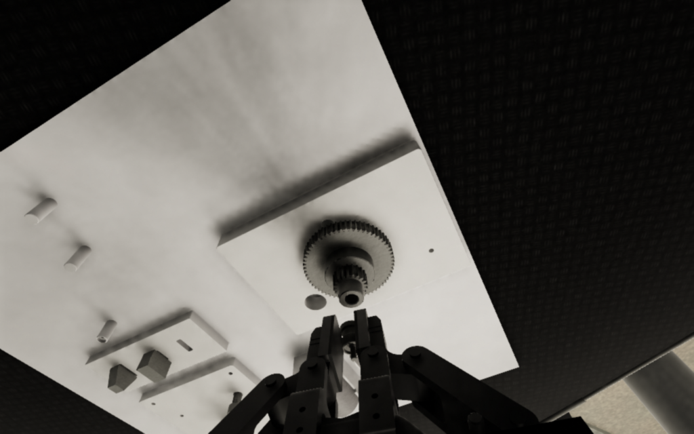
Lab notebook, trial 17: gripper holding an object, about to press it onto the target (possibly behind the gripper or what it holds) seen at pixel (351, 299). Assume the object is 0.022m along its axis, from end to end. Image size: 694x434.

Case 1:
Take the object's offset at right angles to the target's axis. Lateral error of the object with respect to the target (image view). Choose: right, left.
Left
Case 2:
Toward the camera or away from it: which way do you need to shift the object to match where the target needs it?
Toward
